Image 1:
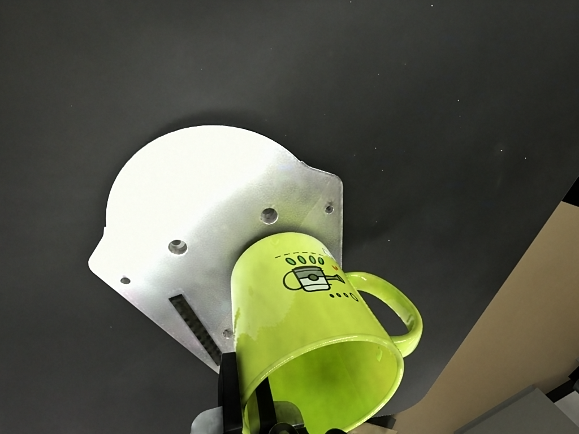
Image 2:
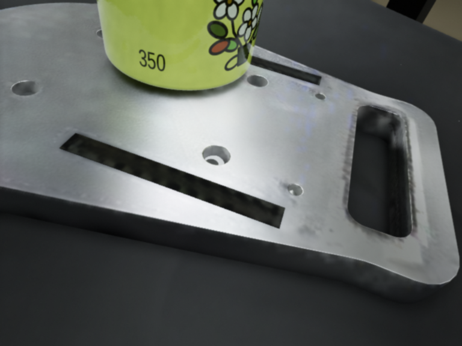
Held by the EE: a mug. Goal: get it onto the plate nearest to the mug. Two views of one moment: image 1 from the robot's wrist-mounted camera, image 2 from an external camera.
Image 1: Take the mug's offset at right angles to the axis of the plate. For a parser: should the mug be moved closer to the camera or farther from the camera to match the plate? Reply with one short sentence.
It should be moved farther from the camera.
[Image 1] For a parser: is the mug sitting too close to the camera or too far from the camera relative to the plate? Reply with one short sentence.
It is too close to the camera.
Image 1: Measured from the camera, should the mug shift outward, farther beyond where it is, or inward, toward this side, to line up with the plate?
Outward
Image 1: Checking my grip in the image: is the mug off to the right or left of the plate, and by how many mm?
Right, 27.0 mm
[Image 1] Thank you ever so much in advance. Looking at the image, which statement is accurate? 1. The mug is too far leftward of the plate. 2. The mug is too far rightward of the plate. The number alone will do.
2
